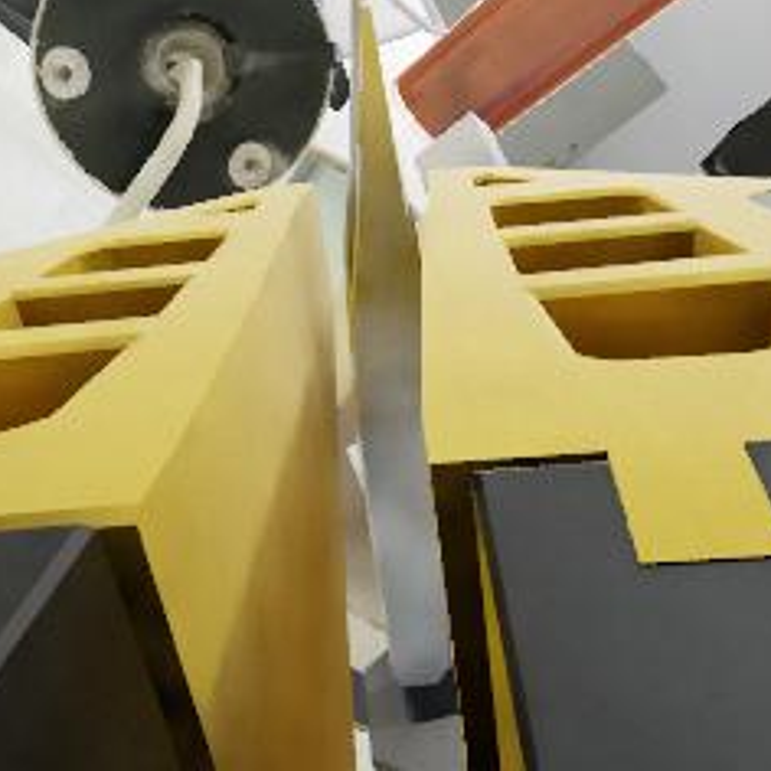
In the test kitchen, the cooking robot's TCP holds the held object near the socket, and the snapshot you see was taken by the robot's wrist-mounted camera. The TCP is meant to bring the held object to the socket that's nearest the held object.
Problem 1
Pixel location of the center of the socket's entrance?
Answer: (441, 693)
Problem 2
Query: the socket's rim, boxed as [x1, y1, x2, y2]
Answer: [401, 661, 484, 726]
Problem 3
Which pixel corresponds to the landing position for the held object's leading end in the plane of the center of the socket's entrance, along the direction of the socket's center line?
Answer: (423, 683)
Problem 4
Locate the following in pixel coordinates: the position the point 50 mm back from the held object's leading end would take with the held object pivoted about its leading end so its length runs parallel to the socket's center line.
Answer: (292, 331)
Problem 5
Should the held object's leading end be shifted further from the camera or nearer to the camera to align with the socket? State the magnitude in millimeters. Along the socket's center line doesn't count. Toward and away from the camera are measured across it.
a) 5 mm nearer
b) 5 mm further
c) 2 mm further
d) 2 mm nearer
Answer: d
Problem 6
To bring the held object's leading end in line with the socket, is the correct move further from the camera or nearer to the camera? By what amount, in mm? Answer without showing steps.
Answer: nearer, 2 mm
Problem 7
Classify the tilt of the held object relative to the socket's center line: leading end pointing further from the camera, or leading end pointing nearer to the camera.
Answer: further
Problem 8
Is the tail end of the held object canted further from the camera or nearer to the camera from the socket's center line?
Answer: nearer
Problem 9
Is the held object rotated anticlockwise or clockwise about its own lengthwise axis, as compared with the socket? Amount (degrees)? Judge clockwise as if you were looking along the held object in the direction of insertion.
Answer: clockwise, 2°
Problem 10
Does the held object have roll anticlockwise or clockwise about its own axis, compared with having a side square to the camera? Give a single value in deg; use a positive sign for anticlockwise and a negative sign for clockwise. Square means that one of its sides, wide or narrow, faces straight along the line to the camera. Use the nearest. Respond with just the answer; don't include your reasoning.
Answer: 2
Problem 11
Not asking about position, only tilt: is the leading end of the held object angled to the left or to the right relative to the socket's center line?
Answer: left
